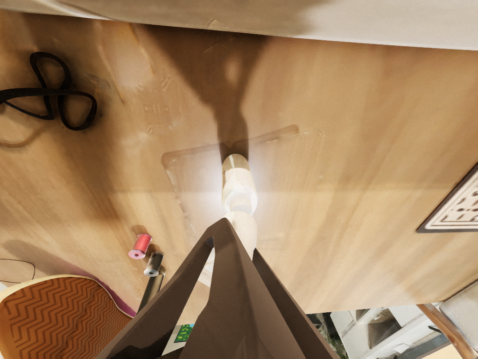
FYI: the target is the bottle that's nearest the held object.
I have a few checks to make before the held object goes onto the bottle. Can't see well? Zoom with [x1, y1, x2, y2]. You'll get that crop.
[190, 170, 290, 270]
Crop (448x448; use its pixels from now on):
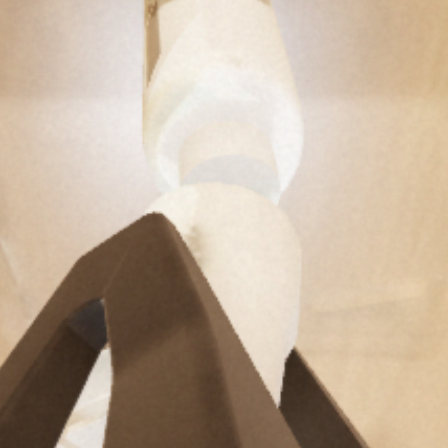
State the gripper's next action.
Swing the held object's rear end 10° right and 5° farther from the camera, pivoting on its leading end. Shift the held object 2.7 mm right and 1.5 mm closer to the camera. Then slide it straight on.
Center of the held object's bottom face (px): [218, 246]
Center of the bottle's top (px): [230, 193]
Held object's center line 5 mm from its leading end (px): [214, 272]
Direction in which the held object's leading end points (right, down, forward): [0.10, -0.48, 0.87]
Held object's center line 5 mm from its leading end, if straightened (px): [221, 273]
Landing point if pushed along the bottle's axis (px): [213, 202]
